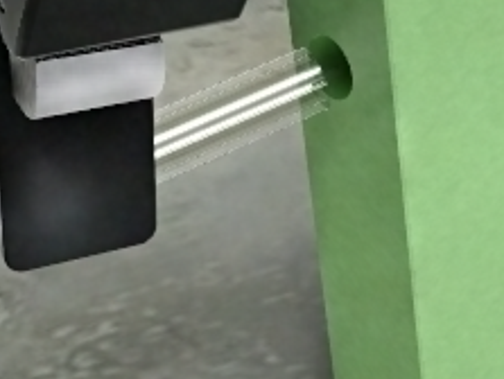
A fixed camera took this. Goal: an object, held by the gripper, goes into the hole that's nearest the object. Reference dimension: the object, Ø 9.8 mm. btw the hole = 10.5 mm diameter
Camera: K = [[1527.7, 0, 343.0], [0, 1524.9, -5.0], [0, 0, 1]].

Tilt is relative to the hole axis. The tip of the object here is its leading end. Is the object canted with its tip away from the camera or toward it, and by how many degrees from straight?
Tip toward the camera, 17°

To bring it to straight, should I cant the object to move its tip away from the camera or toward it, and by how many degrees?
Tip away from the camera, 17°
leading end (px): [316, 77]
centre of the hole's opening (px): [329, 67]
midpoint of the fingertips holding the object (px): [63, 216]
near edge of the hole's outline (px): [347, 59]
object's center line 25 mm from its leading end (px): [163, 144]
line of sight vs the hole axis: 57°
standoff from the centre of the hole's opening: 2.8 mm
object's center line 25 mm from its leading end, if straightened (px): [178, 138]
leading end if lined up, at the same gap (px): [315, 74]
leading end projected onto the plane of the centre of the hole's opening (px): [331, 71]
